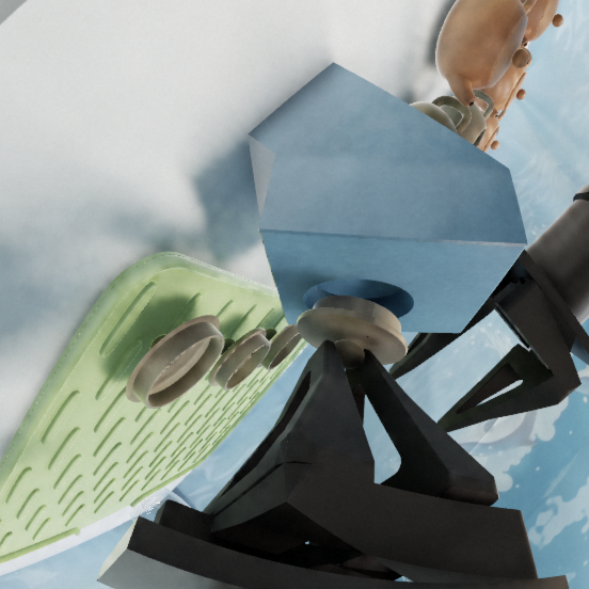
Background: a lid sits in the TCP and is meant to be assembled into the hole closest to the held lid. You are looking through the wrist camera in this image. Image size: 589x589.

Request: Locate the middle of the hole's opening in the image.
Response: (358, 304)
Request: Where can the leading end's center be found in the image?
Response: (357, 319)
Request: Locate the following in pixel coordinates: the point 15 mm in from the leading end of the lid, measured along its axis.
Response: (347, 352)
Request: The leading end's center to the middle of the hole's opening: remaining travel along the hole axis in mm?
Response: 6.9 mm
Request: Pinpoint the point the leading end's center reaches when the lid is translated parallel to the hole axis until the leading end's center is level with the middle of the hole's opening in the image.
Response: (358, 303)
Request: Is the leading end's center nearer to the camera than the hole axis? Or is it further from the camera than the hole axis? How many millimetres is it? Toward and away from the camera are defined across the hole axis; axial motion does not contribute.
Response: nearer, 0.5 mm
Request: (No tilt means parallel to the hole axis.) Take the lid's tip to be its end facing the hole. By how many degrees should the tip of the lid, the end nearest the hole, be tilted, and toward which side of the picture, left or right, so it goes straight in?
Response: 11.5° to the left
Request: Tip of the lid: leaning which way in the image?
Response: Right
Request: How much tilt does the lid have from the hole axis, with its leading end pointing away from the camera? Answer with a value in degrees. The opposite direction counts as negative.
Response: 5.5
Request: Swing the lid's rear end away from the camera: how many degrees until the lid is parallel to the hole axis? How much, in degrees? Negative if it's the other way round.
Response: 5.5
